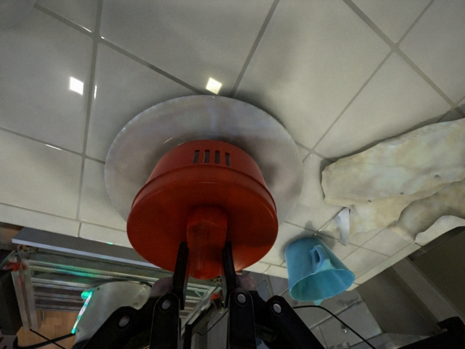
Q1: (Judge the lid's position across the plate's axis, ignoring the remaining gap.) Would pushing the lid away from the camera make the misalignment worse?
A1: No

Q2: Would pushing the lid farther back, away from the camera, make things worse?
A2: No

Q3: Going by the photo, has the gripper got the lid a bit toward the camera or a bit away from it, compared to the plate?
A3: A bit toward the camera, 9.8 mm.
